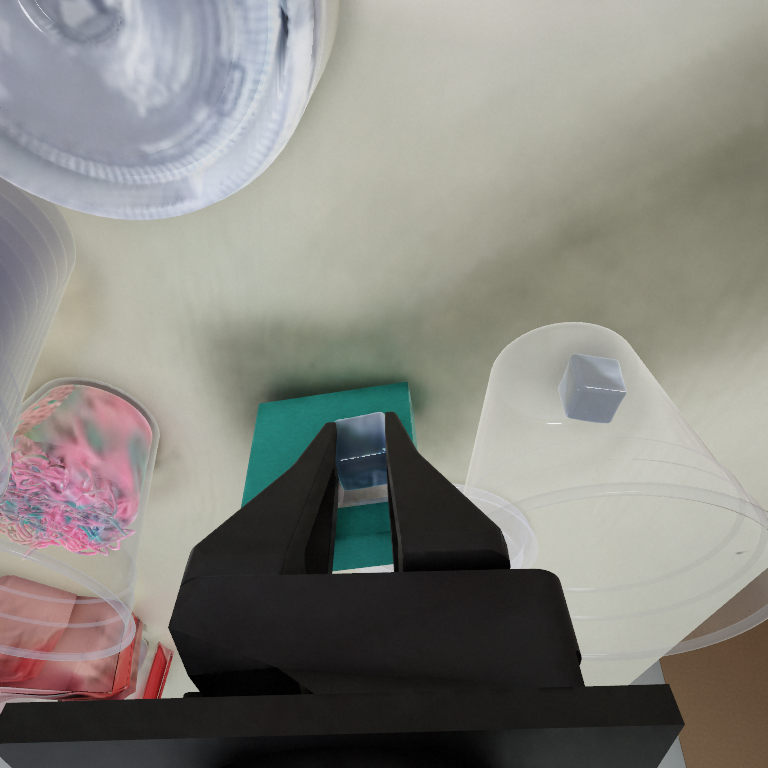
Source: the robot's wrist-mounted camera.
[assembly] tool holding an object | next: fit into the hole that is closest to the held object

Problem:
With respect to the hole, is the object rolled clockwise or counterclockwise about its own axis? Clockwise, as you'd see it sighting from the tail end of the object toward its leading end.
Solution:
Counterclockwise

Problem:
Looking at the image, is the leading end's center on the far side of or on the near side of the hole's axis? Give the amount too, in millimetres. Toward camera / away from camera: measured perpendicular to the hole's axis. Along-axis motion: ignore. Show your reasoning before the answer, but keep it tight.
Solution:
Leading end at (369,466), hole at (365,475)
Gap along the axis ≈ 6.2 mm
Pushed straight in, it lands at (372,477)
Its miss has a component of 4.7 px to the near side
Scale that way ≈ 2.27 px/mm
Offset = 4.7 / 2.27 = 2.1 mm
So: Near side, 2.1 mm

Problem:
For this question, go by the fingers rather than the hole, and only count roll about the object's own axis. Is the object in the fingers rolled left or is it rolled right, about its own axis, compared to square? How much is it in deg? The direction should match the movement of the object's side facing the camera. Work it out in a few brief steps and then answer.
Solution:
Across its leading end, its midline runs from (342,471) to (396,461)
Square in the fingers, that would run from (342,469) to (396,463)
So it's rolled about 5° right
So: Right, 5 degrees

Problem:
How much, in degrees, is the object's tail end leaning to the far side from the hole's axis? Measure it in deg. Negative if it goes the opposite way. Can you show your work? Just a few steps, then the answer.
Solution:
If it were straight, the object would be seen about 40° from end-on
It's seen about 35° from end-on
Its tail end leans 40 - 35 = 5° to the near side, so its leading end points to the far side
So: -5

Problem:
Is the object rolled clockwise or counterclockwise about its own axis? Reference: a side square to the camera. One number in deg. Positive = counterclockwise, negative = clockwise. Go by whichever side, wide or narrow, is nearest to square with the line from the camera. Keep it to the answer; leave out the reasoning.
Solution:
-11
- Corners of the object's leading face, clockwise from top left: (341,450), (393,440), (399,484), (343,493)
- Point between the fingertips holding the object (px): (361,432)
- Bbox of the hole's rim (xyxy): [334, 448, 397, 503]
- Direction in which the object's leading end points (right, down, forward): [0.16, 0.65, 0.74]
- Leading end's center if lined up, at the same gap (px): (362,463)
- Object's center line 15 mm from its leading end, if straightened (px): (360,437)
